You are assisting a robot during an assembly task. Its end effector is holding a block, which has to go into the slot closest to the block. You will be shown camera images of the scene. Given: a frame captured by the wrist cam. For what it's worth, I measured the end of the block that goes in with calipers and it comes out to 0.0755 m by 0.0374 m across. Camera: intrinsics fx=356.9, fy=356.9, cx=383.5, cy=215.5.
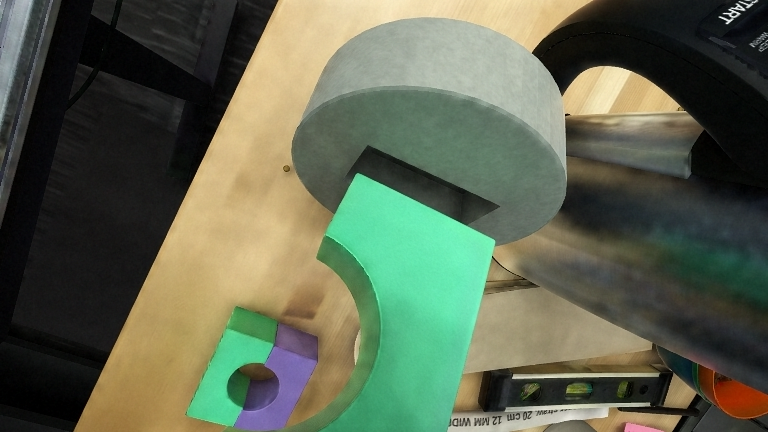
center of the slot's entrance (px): (419, 193)
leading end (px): (414, 220)
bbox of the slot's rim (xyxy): [342, 144, 501, 230]
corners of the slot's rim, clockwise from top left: (367, 144), (501, 206), (458, 230), (342, 180)
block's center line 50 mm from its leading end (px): (379, 309)
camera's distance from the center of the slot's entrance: 19.1 cm
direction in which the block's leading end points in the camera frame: [0.36, -0.81, 0.47]
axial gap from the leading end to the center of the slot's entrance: 14 mm
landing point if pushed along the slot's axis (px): (419, 197)
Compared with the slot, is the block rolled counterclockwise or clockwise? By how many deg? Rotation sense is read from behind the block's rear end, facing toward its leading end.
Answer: counterclockwise, 8°
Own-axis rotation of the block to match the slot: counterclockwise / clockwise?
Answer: clockwise
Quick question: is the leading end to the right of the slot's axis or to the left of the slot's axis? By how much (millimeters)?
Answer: right, 1 mm
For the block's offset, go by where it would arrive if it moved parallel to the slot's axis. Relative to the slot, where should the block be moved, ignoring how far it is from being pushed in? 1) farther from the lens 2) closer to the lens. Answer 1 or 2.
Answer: 2
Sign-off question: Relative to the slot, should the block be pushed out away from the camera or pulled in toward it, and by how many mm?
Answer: In toward the camera, 4 mm
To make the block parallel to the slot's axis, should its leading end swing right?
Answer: no
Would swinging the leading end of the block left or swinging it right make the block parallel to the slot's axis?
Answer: left
